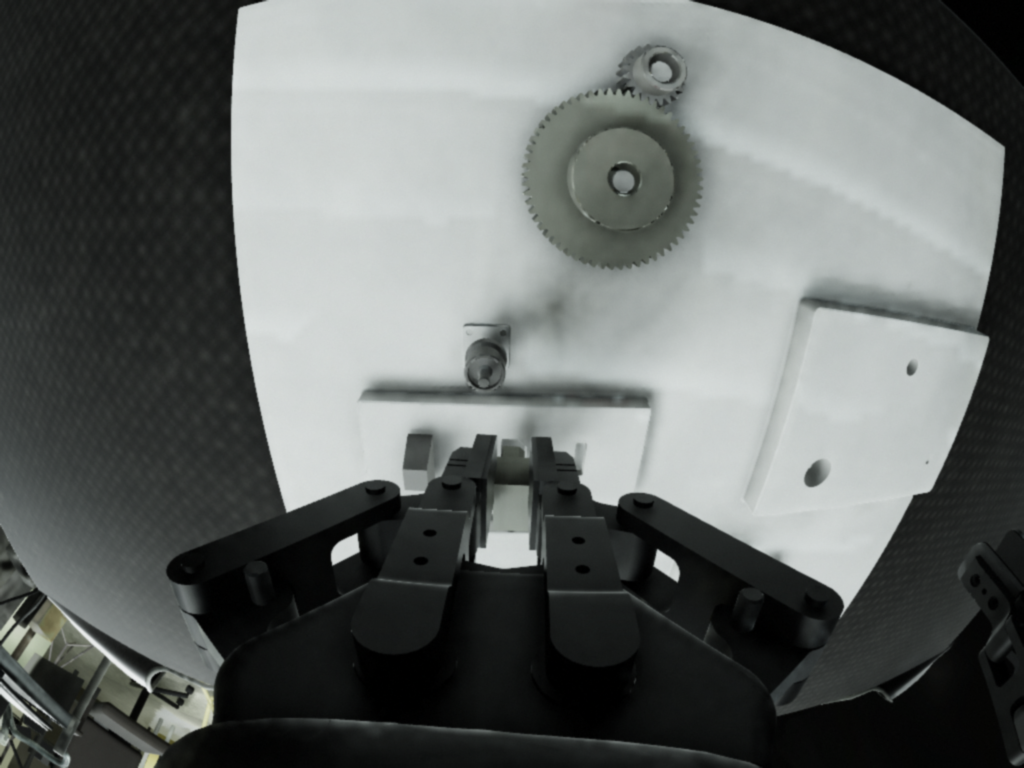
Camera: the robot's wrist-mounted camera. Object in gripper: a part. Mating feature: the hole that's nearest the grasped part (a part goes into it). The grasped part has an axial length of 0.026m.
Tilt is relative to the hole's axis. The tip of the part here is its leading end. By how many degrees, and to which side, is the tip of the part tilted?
3° to the right
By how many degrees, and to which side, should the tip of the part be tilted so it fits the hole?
3° to the left
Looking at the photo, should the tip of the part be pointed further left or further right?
It should be pointed further left.
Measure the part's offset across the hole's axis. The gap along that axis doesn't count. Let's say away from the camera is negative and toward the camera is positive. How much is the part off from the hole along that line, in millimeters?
+3 mm
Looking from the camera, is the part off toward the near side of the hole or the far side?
Near side
